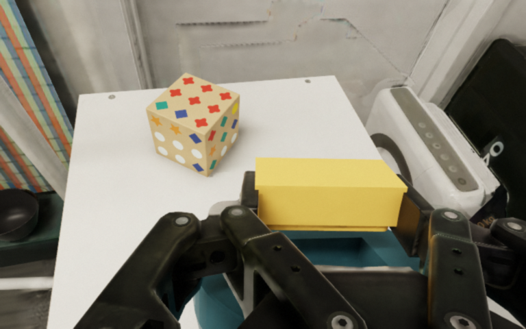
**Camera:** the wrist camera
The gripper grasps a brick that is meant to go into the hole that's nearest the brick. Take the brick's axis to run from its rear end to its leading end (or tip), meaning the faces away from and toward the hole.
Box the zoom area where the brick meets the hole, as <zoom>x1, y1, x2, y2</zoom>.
<zoom>180, 29, 480, 329</zoom>
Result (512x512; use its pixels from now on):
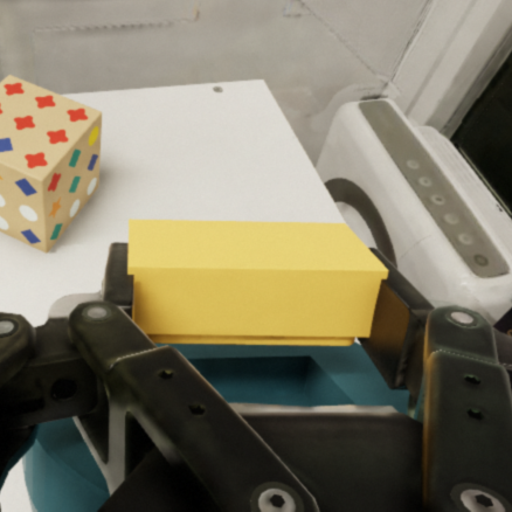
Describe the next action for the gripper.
Tilt the brick's rear end 8° to the far side, pivoting on its leading end. Twist it 8° counterclockwise, as seen from its rear end. Shift the brick 2.5 mm to the far side. Then slide it straight in.
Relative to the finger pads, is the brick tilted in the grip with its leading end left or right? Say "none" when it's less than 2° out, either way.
none
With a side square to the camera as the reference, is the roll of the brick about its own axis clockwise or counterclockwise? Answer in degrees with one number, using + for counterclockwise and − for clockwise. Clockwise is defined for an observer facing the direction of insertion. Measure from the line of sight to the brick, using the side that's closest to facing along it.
13
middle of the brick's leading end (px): [239, 319]
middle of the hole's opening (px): [232, 383]
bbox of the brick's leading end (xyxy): [136, 295, 358, 347]
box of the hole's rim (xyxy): [118, 355, 361, 419]
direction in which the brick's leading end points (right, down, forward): [-0.02, 0.92, 0.38]
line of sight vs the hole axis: 61°
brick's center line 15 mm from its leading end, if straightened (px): [244, 269]
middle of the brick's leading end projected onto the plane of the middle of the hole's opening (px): [231, 387]
